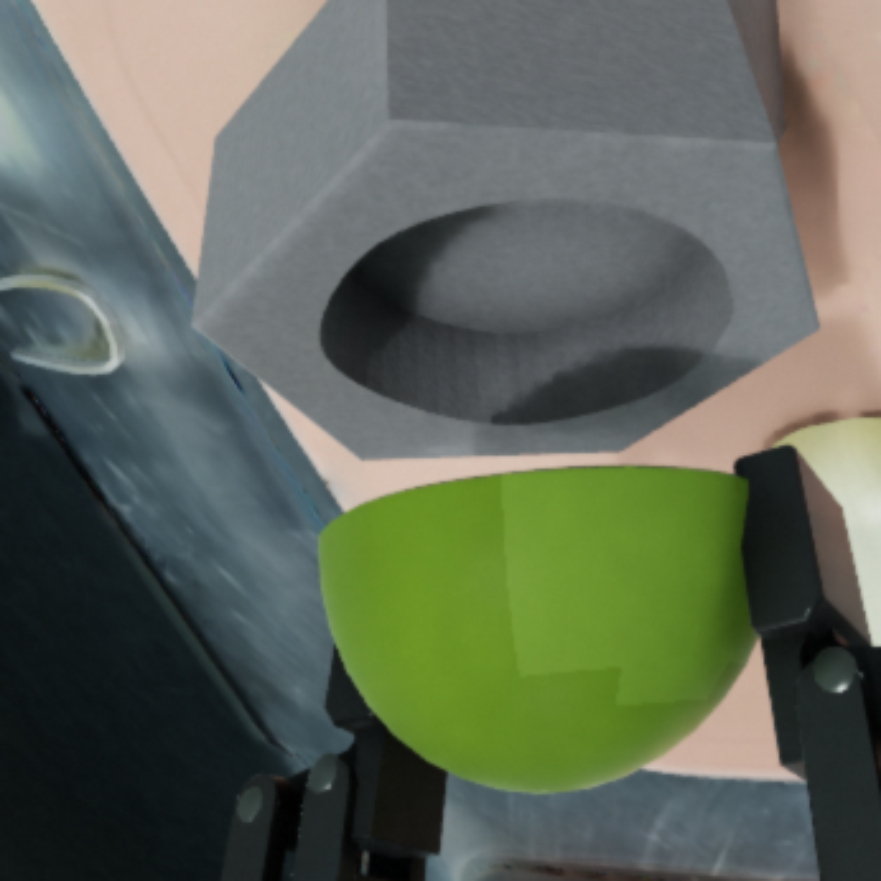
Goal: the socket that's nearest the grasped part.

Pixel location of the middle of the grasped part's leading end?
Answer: [555, 522]
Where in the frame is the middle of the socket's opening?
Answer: [534, 330]
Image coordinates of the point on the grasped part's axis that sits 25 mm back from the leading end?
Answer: [570, 748]
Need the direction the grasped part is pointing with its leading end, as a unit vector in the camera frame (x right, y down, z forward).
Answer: [-0.10, -0.89, 0.45]
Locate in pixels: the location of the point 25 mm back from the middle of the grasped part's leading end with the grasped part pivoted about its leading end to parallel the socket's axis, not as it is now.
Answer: [582, 742]
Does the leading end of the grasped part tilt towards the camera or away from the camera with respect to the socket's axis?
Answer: towards
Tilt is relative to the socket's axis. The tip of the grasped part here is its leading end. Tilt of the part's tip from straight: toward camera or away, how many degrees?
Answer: Toward, 11°
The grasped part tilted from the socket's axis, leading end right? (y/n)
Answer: yes
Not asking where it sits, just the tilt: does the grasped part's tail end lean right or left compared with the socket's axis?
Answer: left
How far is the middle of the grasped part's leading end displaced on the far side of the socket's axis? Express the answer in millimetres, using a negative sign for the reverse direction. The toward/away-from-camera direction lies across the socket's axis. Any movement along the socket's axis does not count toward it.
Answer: 2.2
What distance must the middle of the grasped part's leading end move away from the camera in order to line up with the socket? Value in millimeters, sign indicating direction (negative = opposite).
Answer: -2.2
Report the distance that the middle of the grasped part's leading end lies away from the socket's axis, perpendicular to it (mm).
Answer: 2.2 mm
